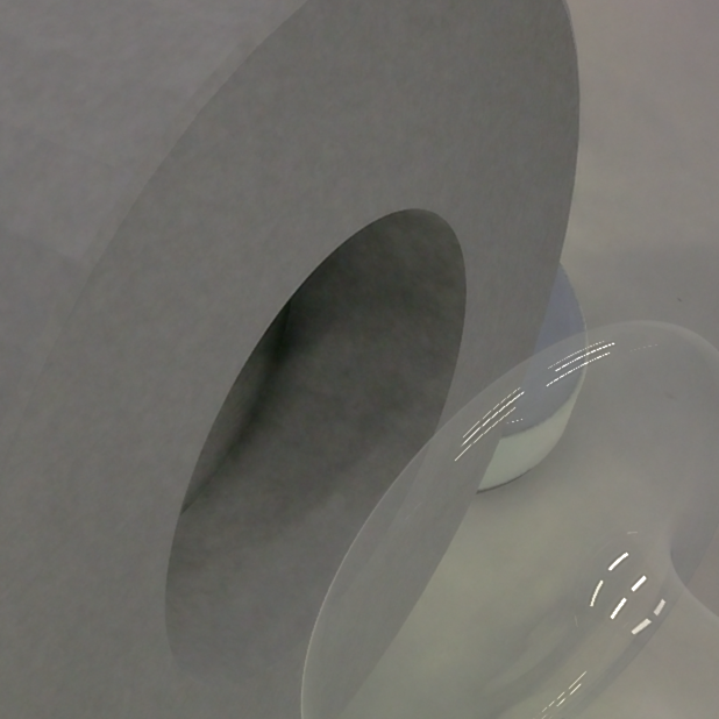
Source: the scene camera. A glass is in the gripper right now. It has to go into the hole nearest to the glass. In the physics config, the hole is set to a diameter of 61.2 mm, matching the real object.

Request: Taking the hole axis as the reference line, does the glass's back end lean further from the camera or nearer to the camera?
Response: Nearer
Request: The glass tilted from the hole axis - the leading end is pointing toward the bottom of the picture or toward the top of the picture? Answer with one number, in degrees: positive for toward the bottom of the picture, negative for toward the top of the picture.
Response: -10
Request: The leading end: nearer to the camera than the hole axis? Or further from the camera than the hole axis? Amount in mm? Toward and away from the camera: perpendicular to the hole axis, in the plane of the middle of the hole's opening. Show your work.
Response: Leading end at (514, 564), hole at (331, 455)
Gap along the axis ≈ 26.2 mm
Pushed straight in, it lands at (298, 452)
Its miss has a component of 30.7 px nearer to the camera
Scale that way ≈ 3.43 px/mm
Offset = 30.7 / 3.43 = 9.0 mm
Answer: Nearer, 9.0 mm
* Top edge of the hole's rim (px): (450, 225)
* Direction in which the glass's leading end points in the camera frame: [-0.53, -0.46, 0.72]
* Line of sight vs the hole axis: 68 deg
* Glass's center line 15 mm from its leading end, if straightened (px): (661, 640)
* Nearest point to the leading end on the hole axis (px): (538, 561)
